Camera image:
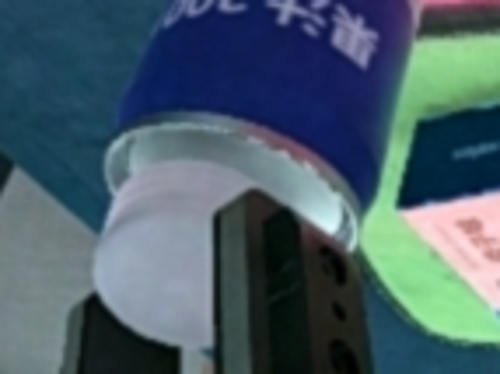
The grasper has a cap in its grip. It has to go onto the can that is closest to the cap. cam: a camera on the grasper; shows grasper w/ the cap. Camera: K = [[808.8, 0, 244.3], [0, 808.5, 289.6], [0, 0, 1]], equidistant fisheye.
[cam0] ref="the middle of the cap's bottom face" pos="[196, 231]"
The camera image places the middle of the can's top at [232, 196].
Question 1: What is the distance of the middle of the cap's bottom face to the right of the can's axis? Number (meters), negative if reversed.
-0.004

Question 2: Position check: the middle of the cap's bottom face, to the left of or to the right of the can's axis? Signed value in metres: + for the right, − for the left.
-0.004

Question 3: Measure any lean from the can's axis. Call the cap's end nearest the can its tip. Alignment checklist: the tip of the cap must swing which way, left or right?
right

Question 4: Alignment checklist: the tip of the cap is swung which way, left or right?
left

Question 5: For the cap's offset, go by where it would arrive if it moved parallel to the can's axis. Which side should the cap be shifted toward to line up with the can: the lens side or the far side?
the far side

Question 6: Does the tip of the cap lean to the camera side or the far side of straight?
It leans to the far side, by 22.2°.

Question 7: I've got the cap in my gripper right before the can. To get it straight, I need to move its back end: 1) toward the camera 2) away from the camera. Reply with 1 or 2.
2
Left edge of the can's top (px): [125, 159]
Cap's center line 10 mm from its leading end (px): [187, 268]
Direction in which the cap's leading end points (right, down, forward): [0.11, -0.70, 0.70]
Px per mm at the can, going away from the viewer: 2.5
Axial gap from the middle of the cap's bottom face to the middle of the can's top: 0.011 m
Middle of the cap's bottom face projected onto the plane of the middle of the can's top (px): [215, 181]
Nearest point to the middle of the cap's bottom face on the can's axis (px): [214, 246]
